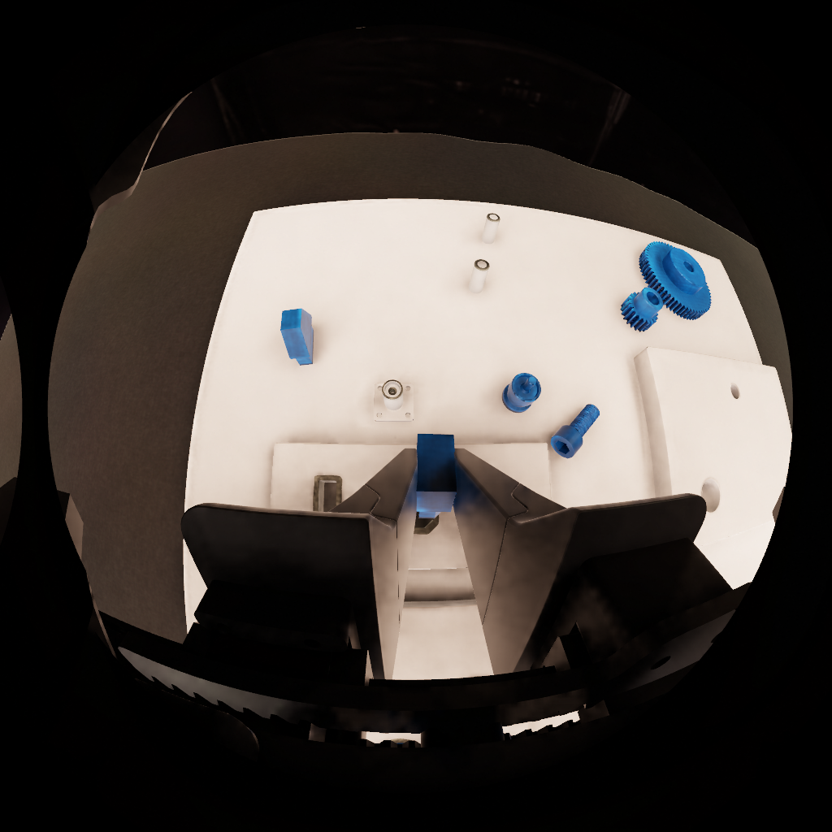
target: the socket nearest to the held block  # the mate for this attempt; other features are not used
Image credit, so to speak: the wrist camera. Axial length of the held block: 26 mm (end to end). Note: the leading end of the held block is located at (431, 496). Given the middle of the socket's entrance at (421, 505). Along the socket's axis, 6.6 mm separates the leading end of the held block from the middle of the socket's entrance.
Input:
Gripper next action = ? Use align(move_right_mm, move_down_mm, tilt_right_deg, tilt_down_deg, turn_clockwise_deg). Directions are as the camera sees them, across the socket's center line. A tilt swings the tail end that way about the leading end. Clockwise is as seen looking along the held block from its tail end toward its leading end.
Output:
align(-3.5, 3.0, 0, 23, 0)
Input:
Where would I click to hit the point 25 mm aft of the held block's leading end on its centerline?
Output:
(435, 462)
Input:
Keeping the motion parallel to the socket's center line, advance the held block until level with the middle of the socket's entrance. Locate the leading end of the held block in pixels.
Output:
(430, 497)
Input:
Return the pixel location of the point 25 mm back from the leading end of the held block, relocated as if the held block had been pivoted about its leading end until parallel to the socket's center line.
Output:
(436, 492)
